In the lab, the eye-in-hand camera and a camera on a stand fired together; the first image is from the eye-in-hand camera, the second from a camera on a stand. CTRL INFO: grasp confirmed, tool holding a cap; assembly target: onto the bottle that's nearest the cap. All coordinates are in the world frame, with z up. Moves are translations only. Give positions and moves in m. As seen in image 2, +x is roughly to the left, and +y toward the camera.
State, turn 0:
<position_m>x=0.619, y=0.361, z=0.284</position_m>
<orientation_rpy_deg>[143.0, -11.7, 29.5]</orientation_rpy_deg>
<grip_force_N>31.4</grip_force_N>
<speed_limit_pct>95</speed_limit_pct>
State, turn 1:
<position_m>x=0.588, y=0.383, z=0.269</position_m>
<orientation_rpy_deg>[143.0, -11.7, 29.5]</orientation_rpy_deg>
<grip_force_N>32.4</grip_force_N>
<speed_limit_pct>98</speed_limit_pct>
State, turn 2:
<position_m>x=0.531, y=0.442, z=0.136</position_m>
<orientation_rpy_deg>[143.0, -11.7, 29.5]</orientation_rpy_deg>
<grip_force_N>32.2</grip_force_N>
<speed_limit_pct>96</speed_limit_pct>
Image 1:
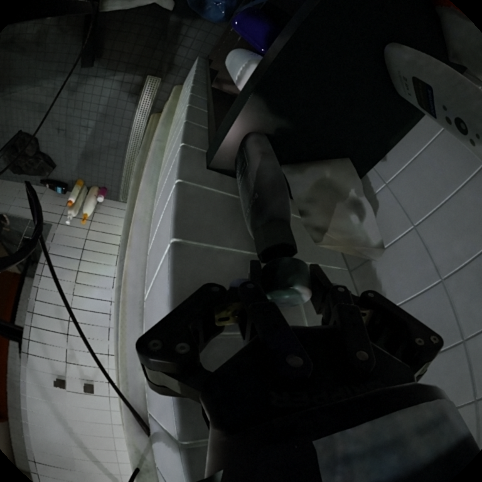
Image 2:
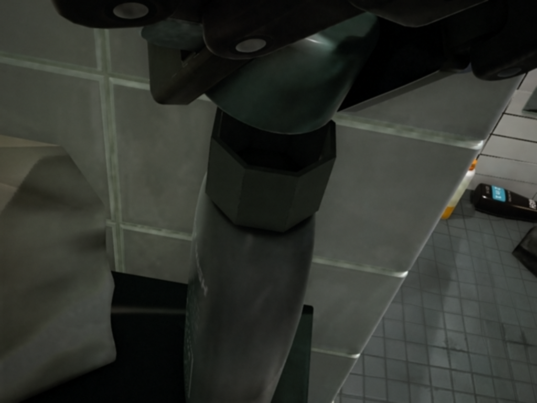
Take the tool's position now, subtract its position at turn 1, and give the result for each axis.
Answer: x=-0.057, y=0.059, z=-0.133
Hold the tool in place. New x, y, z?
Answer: x=0.531, y=0.442, z=0.136
